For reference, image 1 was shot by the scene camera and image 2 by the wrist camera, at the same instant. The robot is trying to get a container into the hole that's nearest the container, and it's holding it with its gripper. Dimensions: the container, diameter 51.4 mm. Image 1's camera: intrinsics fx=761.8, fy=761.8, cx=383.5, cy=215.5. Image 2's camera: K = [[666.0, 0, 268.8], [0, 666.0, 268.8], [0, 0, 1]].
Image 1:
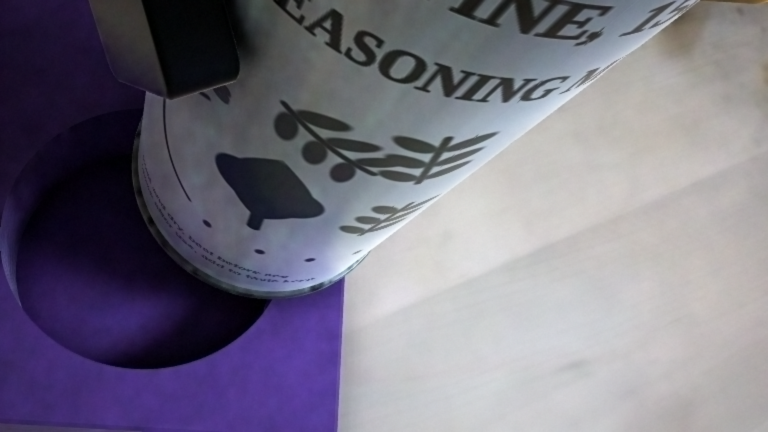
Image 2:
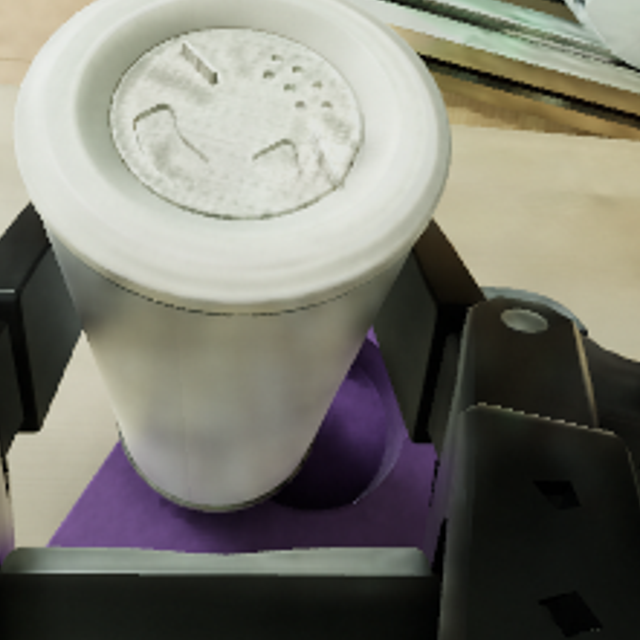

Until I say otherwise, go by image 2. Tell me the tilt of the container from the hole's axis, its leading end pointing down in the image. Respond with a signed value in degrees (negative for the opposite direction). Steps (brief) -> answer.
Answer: Leading end at (219, 407)
50 mm back along its center line: (224, 324)
If it were straight, that would be at (225, 344)
The difference has a component of 20.3 px up in the image
At about 4.98 px/mm, that's 20.3 / 4.98 = 4.1 mm
Its top leans asin(4.1 / 50) = 5° that way, so its leading end points down in the image
Answer: +5
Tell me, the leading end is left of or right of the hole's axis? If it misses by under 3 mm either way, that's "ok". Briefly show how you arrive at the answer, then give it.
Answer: Leading end at (219, 407), hole at (310, 407)
Gap along the axis ≈ 4.6 mm
Pushed straight in, it lands at (218, 411)
Its miss has a component of 91.5 px left
Scale that way ≈ 3.76 px/mm
Offset = 91.5 / 3.76 = 24.3 mm
Answer: Left
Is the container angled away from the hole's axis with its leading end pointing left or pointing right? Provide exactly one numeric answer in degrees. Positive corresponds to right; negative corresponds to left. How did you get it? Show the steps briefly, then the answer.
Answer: Leading end at (219, 407)
50 mm back along its center line: (224, 324)
If it were straight, that would be at (225, 344)
The difference has a component of 1.3 px left
At about 5.26 px/mm, that's 1.3 / 5.26 = 0.2 mm
Its top leans asin(0.2 / 50) = 0° that way
Answer: 0
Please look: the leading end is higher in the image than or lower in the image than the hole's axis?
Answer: Lower
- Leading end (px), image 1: (268, 171)
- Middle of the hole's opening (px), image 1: (152, 230)
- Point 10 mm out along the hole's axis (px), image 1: (153, 212)
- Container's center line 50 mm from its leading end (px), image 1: (339, 51)
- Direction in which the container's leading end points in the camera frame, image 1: [-0.34, 0.28, 0.90]
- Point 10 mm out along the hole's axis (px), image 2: (316, 397)
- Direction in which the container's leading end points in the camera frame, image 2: [-0.09, 0.50, 0.86]
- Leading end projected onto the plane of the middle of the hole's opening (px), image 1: (264, 180)
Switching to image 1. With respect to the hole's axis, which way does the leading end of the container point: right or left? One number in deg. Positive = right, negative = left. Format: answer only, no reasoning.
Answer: -3
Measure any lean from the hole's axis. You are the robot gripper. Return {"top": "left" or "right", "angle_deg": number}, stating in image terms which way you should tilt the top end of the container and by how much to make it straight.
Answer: {"top": "left", "angle_deg": 3}
